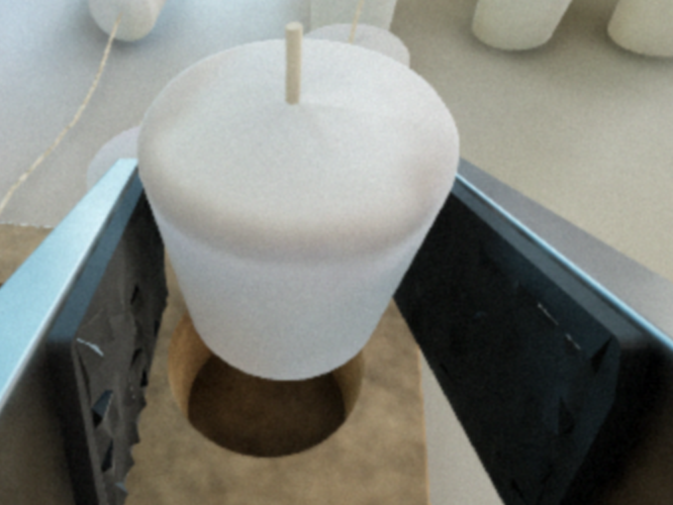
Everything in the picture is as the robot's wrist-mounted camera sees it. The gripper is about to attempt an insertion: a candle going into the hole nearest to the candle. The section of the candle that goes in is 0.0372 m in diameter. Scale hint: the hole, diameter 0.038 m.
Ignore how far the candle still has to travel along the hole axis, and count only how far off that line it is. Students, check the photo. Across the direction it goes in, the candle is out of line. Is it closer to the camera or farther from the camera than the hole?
Farther
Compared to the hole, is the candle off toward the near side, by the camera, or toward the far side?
Toward the far side, 5.8 mm.
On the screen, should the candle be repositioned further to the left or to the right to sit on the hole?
It should be repositioned further to the left.
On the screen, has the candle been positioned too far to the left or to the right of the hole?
It has been positioned too far to the right.
